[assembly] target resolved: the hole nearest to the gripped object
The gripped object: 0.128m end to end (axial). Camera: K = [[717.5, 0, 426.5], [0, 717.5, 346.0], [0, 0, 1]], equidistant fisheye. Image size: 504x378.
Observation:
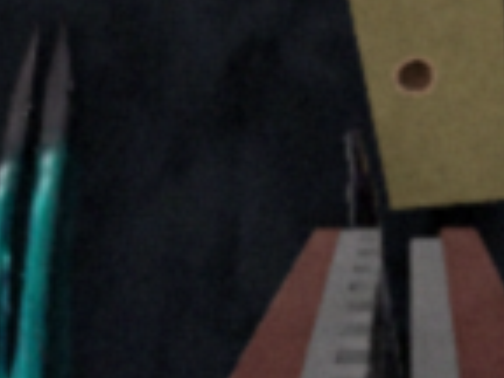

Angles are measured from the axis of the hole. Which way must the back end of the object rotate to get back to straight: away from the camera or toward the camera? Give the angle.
Toward the camera, 10°

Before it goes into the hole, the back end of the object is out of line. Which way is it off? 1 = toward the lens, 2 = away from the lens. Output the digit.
2

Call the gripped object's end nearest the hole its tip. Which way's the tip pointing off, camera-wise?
Toward the camera.

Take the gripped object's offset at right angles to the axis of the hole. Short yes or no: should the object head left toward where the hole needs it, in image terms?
No

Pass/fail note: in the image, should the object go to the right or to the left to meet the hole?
To the right

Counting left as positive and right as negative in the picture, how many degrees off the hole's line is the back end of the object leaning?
-11°

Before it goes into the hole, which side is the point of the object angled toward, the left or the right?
It's angled toward the left.

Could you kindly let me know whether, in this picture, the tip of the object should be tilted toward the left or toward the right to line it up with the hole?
The tip should be tilted toward the right.

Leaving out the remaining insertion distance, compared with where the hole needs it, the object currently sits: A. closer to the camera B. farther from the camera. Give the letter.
B

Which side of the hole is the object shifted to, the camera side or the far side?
The far side, 7.3 mm.

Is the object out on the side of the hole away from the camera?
Yes
